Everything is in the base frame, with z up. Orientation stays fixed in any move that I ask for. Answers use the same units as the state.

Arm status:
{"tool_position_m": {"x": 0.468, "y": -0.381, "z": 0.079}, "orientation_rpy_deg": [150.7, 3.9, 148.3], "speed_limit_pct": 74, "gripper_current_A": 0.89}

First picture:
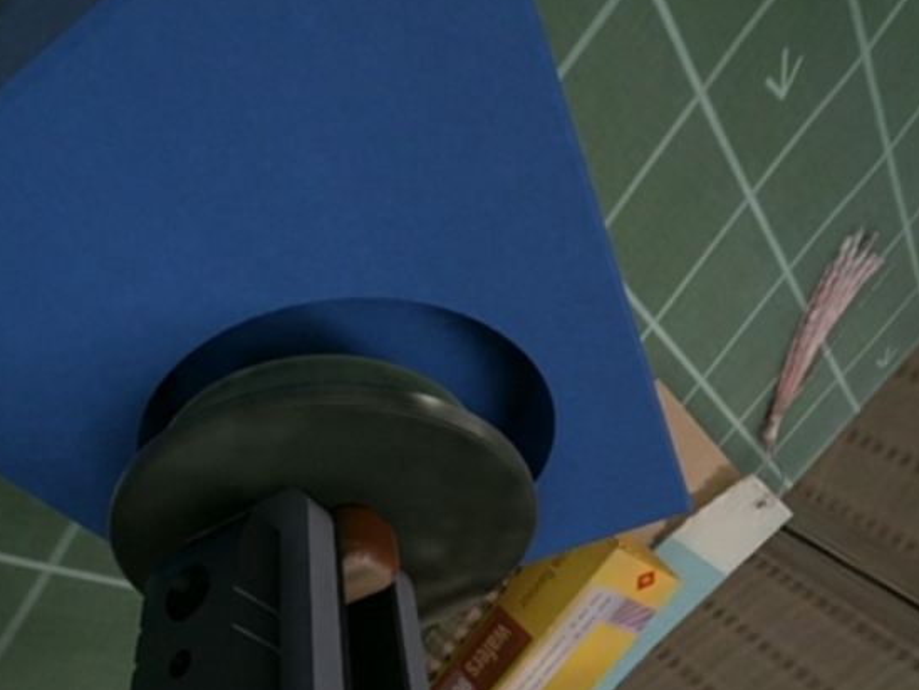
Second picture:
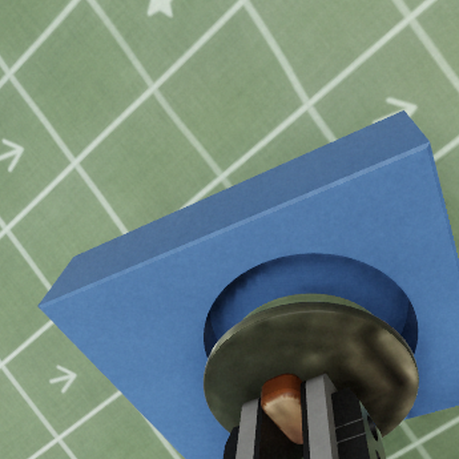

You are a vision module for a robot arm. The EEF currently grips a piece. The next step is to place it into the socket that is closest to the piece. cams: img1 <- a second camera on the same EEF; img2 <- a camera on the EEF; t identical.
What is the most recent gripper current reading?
0.89 A

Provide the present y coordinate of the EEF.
-0.381

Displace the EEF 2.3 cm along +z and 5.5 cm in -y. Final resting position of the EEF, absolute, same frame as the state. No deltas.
{"x": 0.468, "y": -0.436, "z": 0.102}
